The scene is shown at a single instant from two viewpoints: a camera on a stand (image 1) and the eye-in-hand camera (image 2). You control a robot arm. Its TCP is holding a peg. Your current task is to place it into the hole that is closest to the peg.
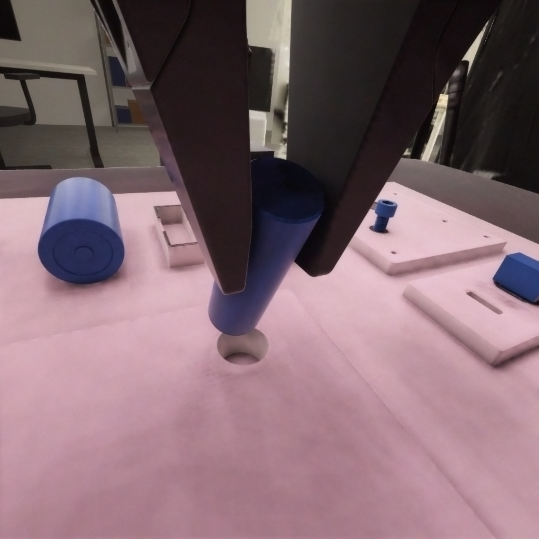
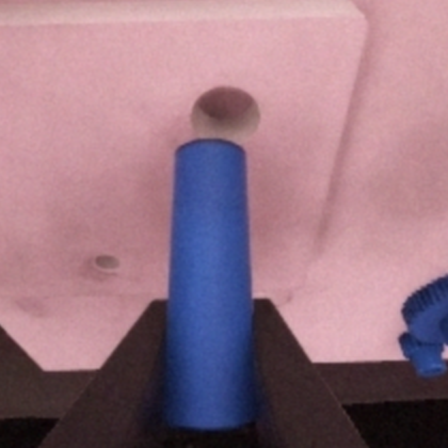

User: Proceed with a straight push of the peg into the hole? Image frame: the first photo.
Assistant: No. Tilt the peg's back end 8.8° left and 23.3° to the far side, pivoting on its leading end. Shift the peg 3.4 mm right and 1.2 mm to the far side. Then guide it straight in.
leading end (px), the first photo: [234, 311]
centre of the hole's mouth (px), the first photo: [243, 343]
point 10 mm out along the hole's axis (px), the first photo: [245, 321]
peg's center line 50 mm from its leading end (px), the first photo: [283, 186]
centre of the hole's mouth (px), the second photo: [225, 119]
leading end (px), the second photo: [210, 155]
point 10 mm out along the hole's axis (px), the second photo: [226, 142]
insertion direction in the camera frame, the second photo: [-0.02, -0.69, 0.72]
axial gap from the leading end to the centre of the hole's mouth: 15.1 mm
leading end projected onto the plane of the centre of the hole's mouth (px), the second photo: [210, 118]
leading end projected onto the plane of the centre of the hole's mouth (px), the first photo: [232, 346]
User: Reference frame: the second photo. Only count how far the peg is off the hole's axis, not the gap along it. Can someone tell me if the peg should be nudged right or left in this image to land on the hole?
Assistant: It should be nudged right.
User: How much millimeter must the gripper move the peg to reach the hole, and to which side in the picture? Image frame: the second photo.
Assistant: 3.6 mm to the right
